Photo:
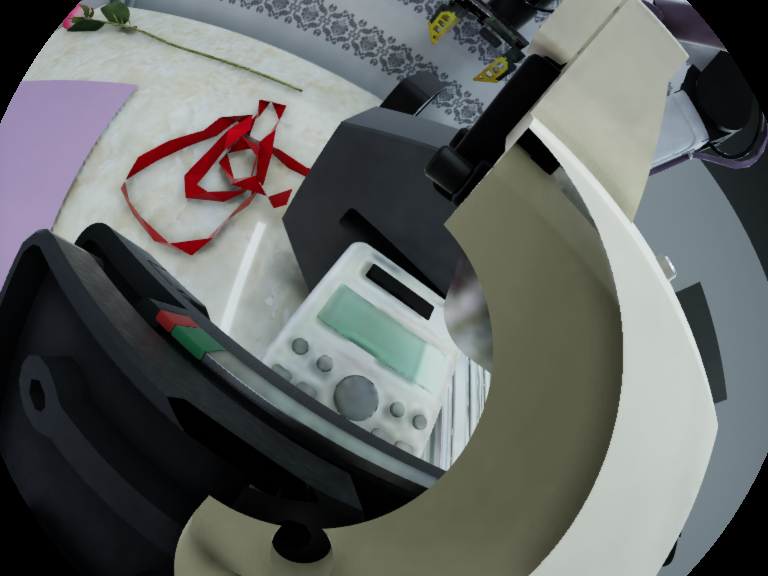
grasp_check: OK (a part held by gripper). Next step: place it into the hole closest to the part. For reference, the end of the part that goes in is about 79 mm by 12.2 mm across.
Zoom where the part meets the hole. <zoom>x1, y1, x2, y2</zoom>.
<zoom>250, 150, 560, 460</zoom>
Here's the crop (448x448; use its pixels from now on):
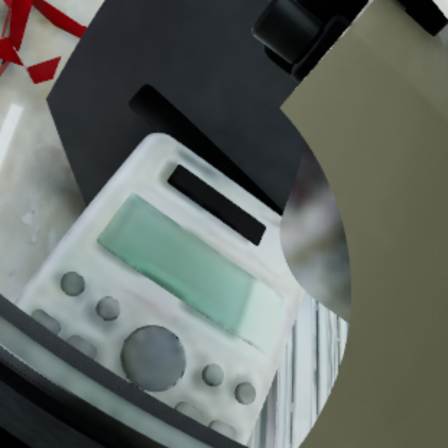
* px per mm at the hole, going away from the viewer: 1.8
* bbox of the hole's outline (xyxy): [126, 80, 304, 243]
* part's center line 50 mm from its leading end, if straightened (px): (180, 299)
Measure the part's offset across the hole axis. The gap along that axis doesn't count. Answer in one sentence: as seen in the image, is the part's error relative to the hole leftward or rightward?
Its error is rightward.
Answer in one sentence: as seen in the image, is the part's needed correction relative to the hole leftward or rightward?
Its needed correction is leftward.
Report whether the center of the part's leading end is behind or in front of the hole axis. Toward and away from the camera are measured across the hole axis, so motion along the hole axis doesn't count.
behind
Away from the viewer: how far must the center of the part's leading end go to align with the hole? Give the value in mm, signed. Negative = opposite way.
-5.6
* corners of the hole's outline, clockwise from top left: (147, 80), (304, 232), (275, 243), (126, 104)
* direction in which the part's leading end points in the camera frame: [0.42, -0.67, 0.61]
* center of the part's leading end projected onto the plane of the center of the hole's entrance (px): (236, 190)
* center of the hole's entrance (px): (218, 169)
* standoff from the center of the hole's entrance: 1.2 mm
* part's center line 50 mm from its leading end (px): (178, 298)
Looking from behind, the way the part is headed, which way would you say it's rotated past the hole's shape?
Counterclockwise.
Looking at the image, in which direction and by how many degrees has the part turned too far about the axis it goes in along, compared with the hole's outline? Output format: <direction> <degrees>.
counterclockwise 11
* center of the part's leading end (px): (235, 192)
